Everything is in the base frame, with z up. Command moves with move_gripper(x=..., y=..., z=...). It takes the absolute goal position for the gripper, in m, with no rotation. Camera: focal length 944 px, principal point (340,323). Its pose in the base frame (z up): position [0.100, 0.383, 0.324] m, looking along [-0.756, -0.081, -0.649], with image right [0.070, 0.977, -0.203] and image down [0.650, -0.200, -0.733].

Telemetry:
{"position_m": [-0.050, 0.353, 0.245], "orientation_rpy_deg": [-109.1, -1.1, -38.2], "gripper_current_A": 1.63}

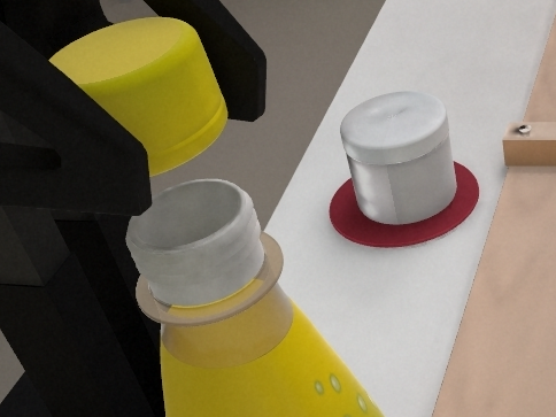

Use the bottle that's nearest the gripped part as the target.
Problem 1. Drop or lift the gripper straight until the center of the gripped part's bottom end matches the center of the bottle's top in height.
move_gripper(x=-0.050, y=0.353, z=0.226)
